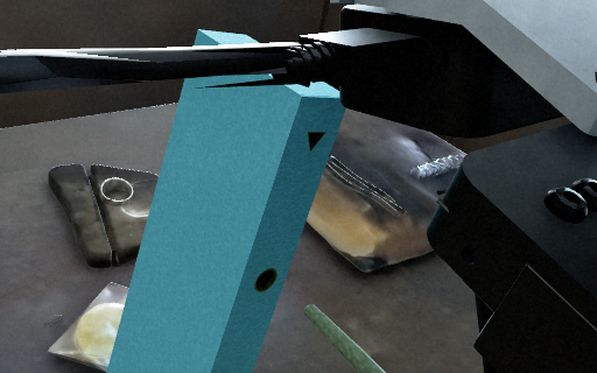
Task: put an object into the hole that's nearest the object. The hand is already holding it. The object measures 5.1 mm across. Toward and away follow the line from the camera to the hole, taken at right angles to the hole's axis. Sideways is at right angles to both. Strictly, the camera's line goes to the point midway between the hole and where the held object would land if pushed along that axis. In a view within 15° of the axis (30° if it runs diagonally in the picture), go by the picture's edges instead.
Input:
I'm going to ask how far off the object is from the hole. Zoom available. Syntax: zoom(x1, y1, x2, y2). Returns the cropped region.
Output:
zoom(200, 210, 360, 370)
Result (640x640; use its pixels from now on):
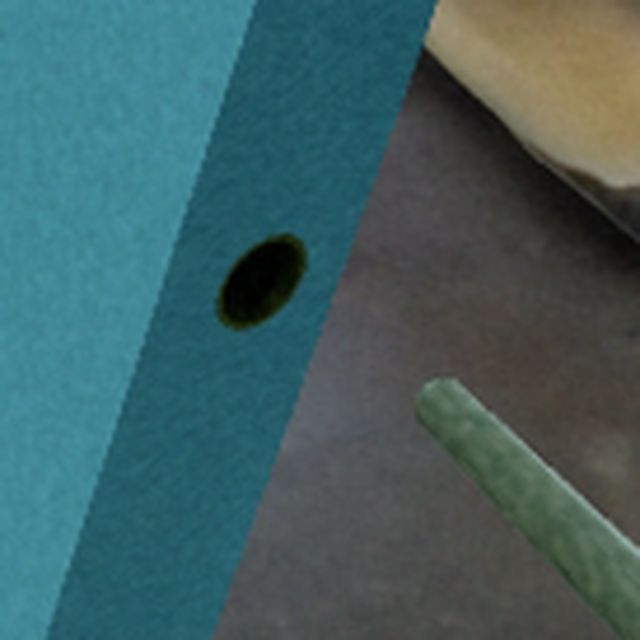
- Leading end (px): x=427, y=392
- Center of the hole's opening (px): x=262, y=282
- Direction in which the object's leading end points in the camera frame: [-0.61, -0.52, 0.60]
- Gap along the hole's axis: 17 mm
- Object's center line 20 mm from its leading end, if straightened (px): x=613, y=560
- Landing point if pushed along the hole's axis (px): x=281, y=261
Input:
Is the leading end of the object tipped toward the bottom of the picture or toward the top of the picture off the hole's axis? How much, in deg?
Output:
Up, 3 degrees
